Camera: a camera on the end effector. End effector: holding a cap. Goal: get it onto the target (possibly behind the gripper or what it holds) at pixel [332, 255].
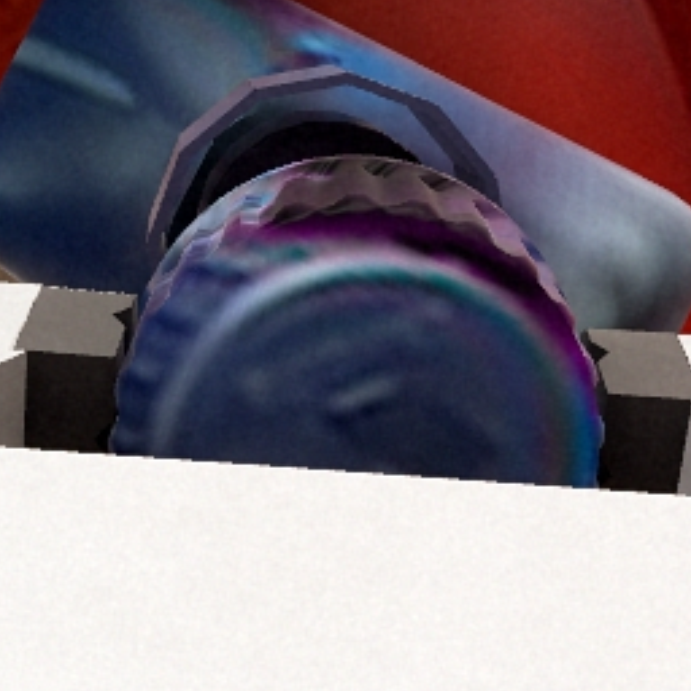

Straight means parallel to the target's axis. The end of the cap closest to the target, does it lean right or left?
It leans right.
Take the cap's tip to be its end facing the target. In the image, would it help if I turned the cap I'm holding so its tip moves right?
No
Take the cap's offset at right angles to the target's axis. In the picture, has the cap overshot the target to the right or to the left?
It has overshot to the right.
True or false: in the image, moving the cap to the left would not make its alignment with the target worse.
True
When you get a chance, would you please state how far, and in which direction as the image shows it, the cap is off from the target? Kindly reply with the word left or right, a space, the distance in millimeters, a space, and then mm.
right 0.9 mm
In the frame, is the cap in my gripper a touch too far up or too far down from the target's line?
down
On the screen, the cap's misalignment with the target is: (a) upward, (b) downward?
(b) downward
